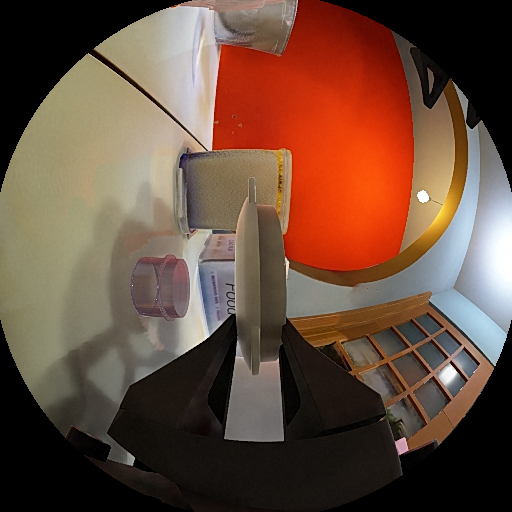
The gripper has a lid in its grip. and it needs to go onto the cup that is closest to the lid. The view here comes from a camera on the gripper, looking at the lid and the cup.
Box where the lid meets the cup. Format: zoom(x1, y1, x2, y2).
zoom(120, 210, 310, 400)
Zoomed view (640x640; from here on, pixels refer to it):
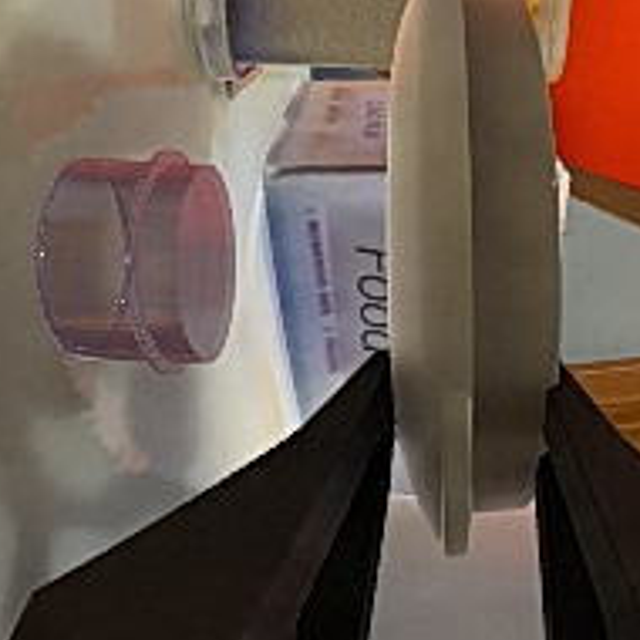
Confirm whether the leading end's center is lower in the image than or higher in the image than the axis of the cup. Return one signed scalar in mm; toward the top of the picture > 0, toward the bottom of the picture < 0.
3.5
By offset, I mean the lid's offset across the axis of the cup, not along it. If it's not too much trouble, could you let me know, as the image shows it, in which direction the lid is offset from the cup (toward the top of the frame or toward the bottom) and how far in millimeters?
Toward the top of the frame, 3.5 mm
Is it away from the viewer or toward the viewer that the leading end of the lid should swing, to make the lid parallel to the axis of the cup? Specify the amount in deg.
toward, 3°
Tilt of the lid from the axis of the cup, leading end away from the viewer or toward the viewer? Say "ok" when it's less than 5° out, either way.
ok
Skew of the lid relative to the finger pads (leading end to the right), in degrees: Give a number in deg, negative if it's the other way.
-85
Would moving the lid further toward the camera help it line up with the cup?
Yes
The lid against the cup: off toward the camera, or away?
away
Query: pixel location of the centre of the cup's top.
[211, 263]
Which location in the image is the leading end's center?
[401, 248]
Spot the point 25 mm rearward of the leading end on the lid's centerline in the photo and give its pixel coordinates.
[504, 246]
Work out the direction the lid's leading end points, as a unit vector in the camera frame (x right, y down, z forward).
[-1.00, 0.01, -0.05]
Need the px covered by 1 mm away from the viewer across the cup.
1.4
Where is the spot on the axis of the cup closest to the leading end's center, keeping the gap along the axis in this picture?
[402, 264]
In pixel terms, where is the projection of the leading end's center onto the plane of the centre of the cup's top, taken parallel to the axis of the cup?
[243, 248]
